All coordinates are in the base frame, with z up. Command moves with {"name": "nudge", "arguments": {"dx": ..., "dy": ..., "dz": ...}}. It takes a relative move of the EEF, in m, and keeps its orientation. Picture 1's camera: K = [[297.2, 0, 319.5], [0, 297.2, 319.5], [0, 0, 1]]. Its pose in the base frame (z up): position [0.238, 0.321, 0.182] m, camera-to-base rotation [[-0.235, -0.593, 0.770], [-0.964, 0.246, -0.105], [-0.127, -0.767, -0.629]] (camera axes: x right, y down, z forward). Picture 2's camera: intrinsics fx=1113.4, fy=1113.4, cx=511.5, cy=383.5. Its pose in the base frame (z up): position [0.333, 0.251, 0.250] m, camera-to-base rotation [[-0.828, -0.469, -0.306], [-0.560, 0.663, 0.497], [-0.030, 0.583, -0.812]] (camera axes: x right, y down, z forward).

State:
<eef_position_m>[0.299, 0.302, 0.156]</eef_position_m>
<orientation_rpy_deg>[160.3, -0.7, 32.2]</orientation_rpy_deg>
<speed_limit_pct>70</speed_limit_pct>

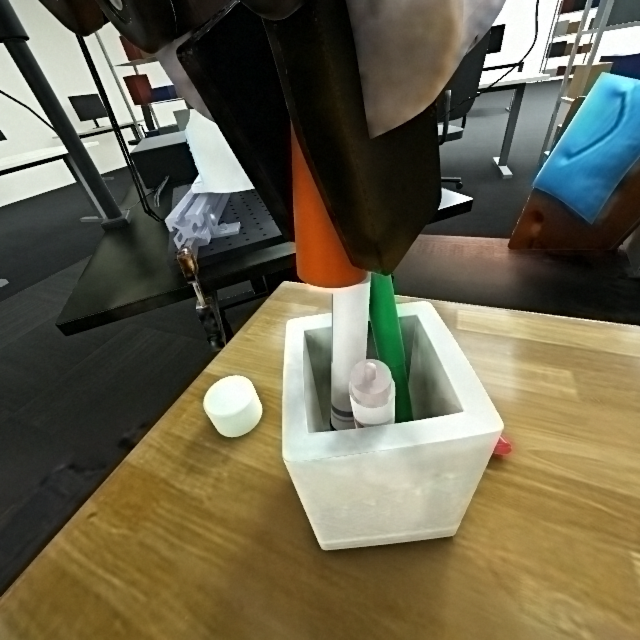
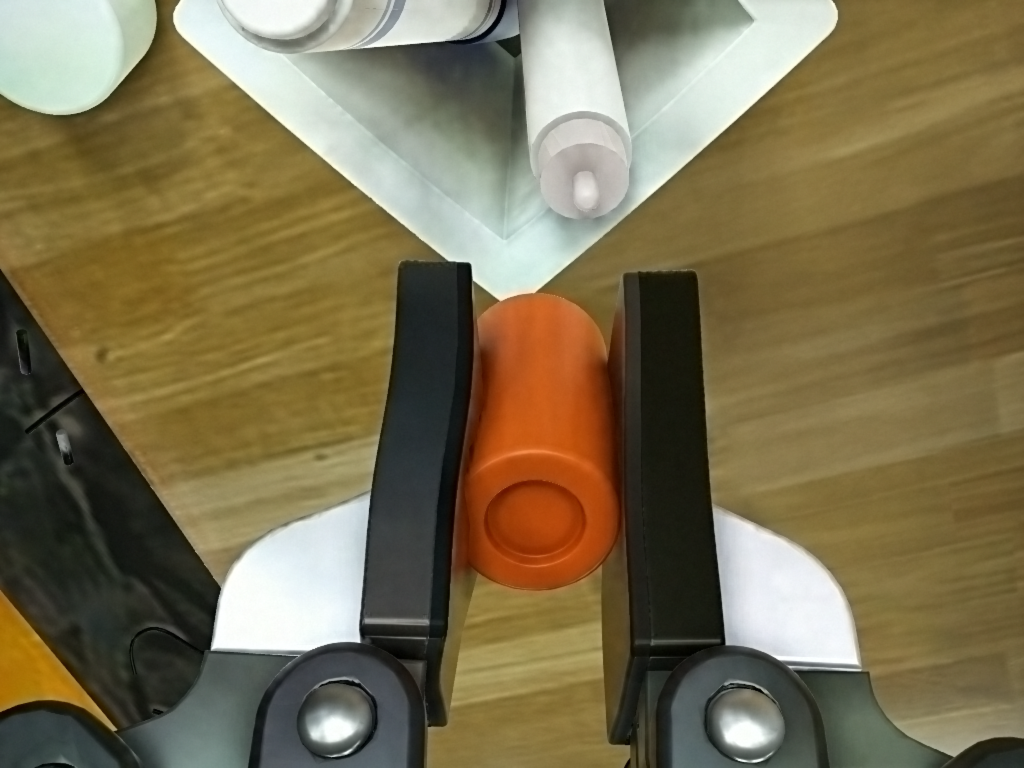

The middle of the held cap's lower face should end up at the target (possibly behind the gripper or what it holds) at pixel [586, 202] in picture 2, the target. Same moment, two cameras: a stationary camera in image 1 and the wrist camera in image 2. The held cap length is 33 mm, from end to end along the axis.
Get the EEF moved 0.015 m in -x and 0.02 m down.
{"name": "nudge", "arguments": {"dx": -0.015, "dy": 0.000, "dz": -0.020}}
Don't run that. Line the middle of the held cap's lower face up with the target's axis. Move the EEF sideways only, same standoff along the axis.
{"name": "nudge", "arguments": {"dx": -0.003, "dy": -0.007, "dz": 0.000}}
